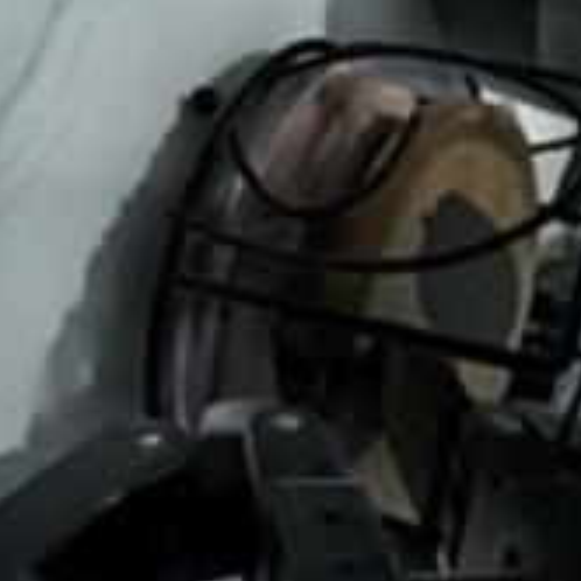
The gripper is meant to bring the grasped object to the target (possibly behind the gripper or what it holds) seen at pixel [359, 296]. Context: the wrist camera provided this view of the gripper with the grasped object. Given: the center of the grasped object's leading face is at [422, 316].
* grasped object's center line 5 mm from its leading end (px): [442, 322]
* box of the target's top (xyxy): [261, 87, 429, 497]
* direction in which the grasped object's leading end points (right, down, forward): [-0.78, -0.26, 0.58]
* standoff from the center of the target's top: 15.8 mm
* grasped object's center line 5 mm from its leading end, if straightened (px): [443, 323]
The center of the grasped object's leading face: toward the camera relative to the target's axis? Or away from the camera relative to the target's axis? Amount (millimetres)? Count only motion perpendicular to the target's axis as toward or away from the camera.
Unclear from this view: somewhere between 11.0 mm toward and 3.0 mm away. A closer look or another angle would help.
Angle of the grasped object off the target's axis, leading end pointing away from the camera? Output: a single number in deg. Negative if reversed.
11
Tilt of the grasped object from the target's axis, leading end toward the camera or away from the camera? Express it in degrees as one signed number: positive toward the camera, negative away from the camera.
-11
